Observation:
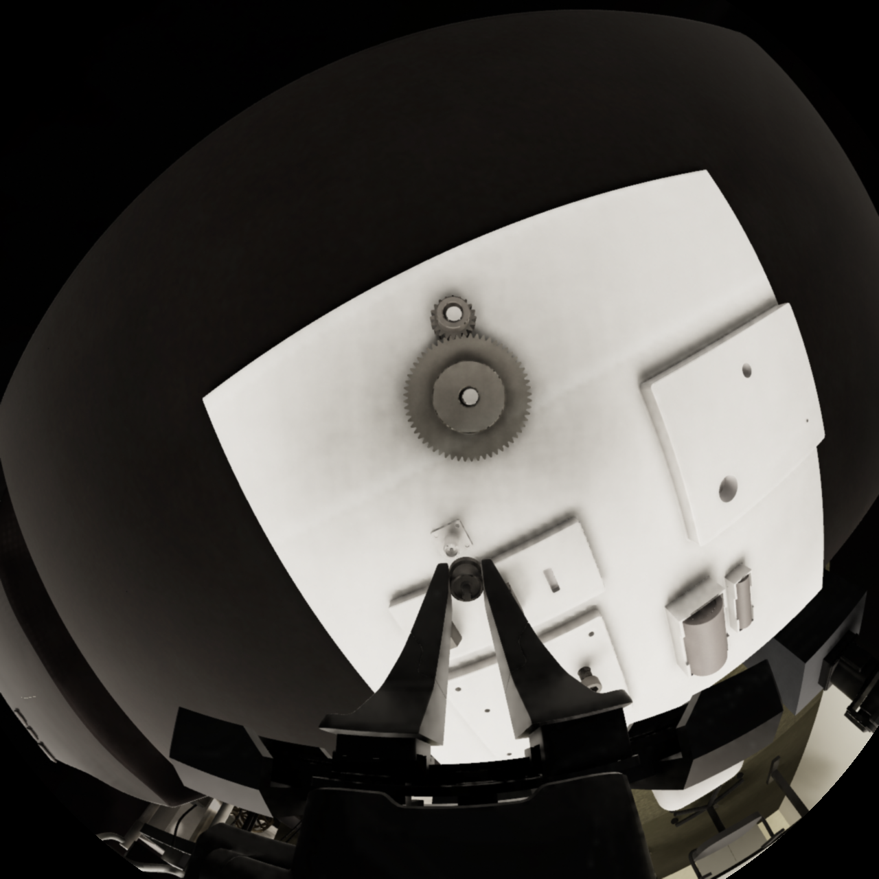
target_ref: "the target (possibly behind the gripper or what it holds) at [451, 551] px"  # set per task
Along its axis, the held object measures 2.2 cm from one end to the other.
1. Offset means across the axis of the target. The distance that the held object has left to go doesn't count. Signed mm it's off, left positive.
-6.3 mm
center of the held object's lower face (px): [465, 571]
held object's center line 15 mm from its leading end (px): [466, 588]
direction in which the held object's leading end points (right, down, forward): [0.04, -0.10, 0.99]
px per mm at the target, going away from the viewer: 1.8
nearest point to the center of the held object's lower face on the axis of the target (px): [451, 573]
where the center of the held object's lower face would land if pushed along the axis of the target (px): [464, 549]
